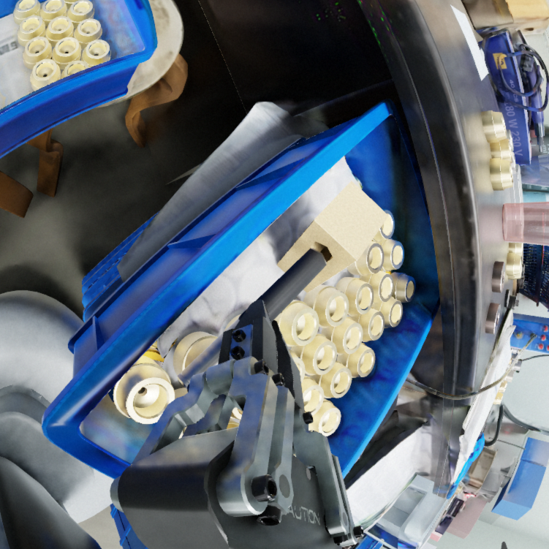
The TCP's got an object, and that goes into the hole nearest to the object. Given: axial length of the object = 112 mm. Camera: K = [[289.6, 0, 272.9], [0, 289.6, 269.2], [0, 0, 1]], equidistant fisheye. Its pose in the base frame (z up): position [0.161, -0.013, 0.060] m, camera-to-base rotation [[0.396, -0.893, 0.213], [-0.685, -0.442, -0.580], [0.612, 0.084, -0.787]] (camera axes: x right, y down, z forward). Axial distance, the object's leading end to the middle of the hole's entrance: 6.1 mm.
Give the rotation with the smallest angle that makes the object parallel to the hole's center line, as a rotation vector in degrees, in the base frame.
[1, 1, 3]
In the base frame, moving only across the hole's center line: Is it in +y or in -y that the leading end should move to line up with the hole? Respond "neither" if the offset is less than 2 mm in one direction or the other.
neither
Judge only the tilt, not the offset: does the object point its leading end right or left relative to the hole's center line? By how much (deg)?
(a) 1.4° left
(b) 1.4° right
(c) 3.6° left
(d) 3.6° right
d
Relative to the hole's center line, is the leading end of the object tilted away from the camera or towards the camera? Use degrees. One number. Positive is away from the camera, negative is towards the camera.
0.9
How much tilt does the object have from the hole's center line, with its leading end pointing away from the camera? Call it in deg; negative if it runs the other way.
0.9
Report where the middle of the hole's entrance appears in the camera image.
(321, 251)
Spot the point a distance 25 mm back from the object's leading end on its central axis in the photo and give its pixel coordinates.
(293, 281)
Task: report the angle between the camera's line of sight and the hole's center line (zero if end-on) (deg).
56.7
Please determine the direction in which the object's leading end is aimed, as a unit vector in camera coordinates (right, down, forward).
[0.66, -0.62, 0.42]
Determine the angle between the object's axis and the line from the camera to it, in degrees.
57.1
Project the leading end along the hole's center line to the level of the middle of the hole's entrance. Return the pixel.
(322, 251)
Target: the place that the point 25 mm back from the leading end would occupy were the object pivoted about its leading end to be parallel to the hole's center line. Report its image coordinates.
(294, 283)
